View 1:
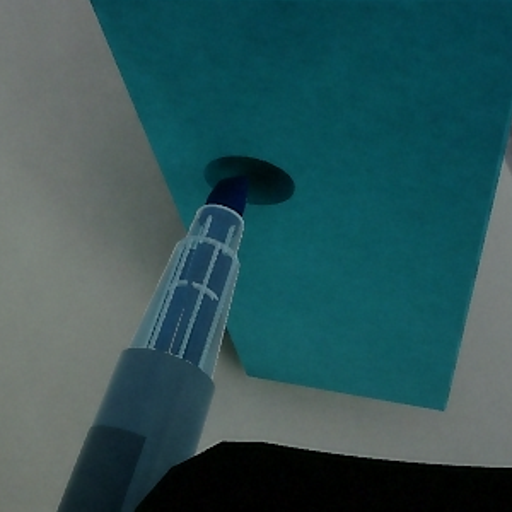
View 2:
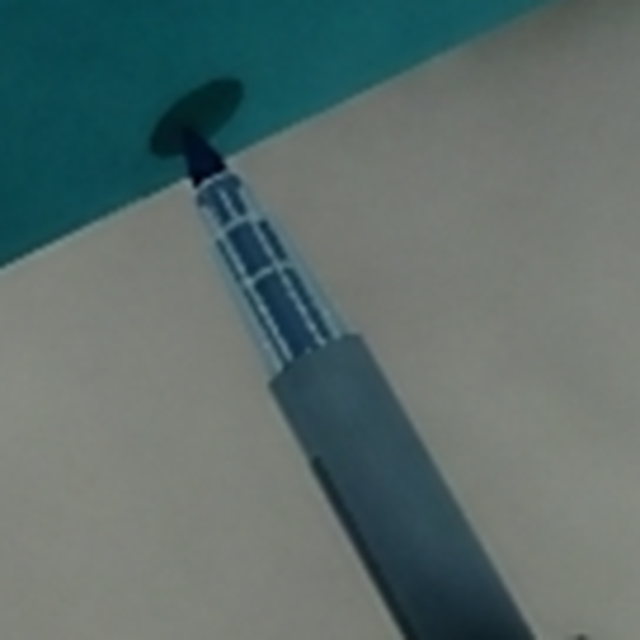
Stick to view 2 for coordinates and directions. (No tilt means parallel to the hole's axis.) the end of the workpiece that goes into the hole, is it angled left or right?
right
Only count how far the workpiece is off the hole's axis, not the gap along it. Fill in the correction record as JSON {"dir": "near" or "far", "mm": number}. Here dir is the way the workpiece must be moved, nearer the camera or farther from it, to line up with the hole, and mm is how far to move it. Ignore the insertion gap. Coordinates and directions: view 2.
{"dir": "near", "mm": 0.7}
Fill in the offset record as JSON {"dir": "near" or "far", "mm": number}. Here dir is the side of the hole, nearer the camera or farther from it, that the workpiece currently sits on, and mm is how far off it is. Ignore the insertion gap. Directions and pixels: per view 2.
{"dir": "far", "mm": 0.7}
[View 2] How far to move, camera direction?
0.7 mm toward the camera.
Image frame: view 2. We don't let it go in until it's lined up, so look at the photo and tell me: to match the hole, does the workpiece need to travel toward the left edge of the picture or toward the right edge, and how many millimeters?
Toward the right edge, 1.8 mm
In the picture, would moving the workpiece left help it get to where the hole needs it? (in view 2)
No
